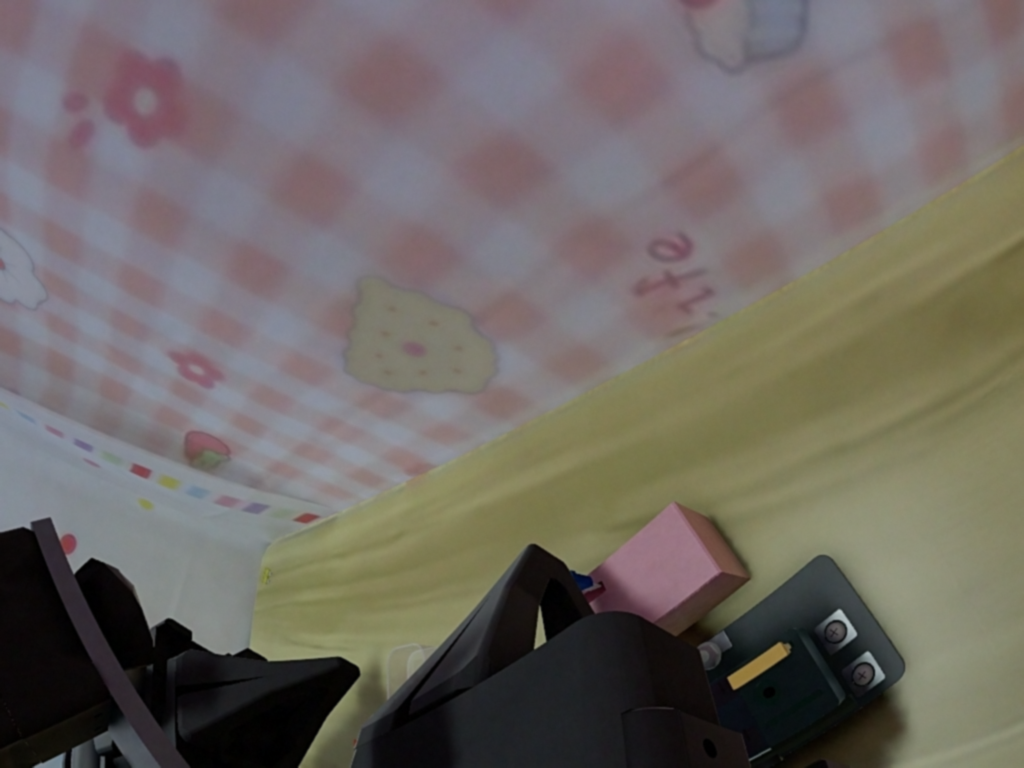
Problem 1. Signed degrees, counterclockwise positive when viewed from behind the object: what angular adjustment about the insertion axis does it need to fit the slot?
+15

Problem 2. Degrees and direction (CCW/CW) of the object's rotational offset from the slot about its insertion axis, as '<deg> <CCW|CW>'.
15 CW

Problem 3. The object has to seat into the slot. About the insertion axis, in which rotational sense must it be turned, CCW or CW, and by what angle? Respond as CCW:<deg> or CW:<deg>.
CCW:15

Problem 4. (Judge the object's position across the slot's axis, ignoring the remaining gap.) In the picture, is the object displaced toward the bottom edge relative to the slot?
No
